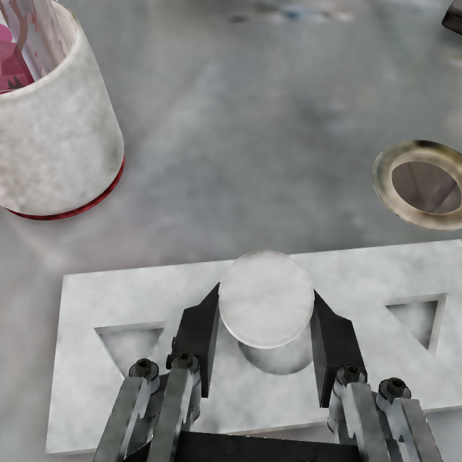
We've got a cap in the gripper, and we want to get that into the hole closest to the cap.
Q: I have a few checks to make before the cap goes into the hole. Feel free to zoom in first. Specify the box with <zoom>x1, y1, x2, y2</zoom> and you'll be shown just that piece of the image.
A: <zoom>170, 222, 410, 462</zoom>
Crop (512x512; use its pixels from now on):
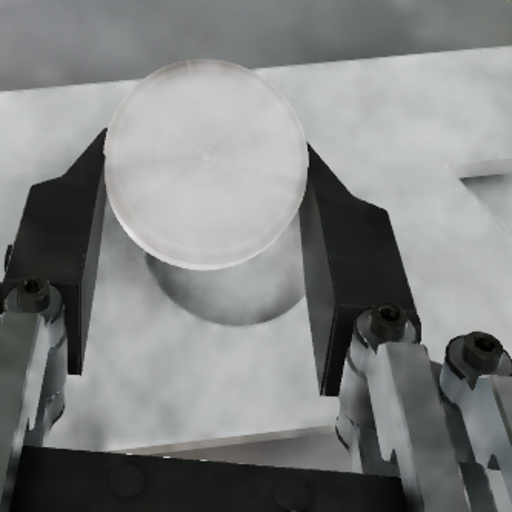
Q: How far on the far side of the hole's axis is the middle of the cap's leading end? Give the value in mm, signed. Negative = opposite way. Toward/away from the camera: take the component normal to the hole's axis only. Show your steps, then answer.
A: Bottom at (201, 169), hole at (232, 230)
Gap along the axis ≈ 21.1 mm
Pushed straight in, it lands at (194, 201)
Its miss has a component of 16.7 px to the far side
Scale that way ≈ 4.05 px/mm
Offset = 16.7 / 4.05 = 4.1 mm
Answer: +4.1
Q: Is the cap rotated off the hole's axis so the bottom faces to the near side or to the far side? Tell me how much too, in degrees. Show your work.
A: Bottom at (201, 169)
10 mm back along its center line: (204, 162)
If it were straight, that would be at (205, 151)
The difference has a component of 10.2 px to the near side
At about 4.46 px/mm, that's 10.2 / 4.46 = 2.3 mm
Its top leans asin(2.3 / 10) = 13° that way, so its bottom points to the far side
Answer: far side, 13 deg
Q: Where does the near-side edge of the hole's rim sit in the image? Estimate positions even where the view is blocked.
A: (206, 321)
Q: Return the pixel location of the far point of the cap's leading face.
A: (229, 78)
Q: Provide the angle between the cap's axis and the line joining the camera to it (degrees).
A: 8 deg
